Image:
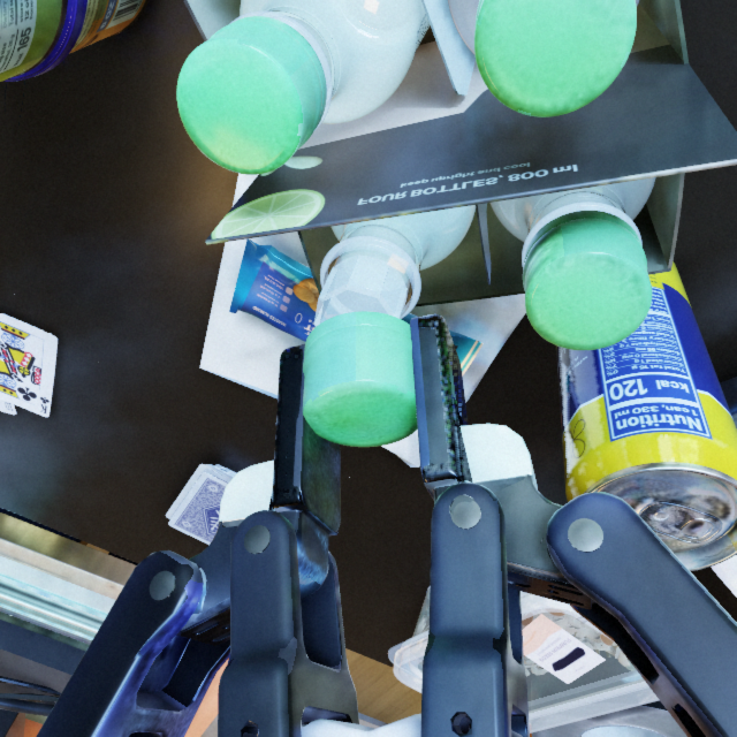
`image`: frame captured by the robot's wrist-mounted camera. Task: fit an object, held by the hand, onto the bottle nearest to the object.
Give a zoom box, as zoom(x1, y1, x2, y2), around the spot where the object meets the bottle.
zoom(230, 190, 490, 450)
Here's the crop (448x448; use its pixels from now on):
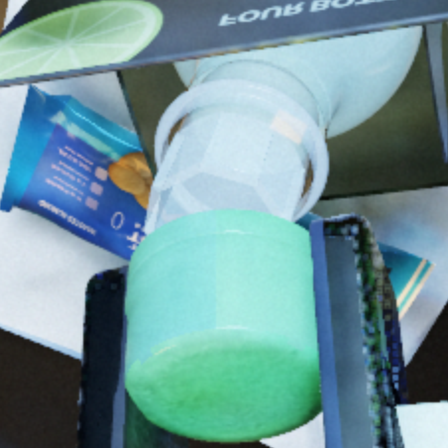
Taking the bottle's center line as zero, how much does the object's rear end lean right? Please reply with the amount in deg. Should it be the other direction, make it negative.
14
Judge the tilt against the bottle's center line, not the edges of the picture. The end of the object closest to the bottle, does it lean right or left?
It leans left.
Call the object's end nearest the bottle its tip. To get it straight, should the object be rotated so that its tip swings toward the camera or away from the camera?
Away from the camera
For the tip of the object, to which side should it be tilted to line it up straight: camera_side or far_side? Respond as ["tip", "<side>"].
["tip", "far_side"]
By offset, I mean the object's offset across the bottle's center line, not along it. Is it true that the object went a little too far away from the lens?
No
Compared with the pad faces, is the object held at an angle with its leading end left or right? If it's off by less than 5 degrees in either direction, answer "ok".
ok
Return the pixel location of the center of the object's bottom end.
(230, 276)
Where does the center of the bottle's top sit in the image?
(216, 228)
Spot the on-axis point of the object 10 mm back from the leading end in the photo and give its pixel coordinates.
(230, 341)
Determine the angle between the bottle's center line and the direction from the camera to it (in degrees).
37
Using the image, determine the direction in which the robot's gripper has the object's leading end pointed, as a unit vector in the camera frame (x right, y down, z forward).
[-0.01, -0.80, 0.60]
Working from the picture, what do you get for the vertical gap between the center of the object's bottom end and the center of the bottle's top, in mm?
12.2
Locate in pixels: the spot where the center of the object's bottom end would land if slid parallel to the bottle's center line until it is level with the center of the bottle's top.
(248, 221)
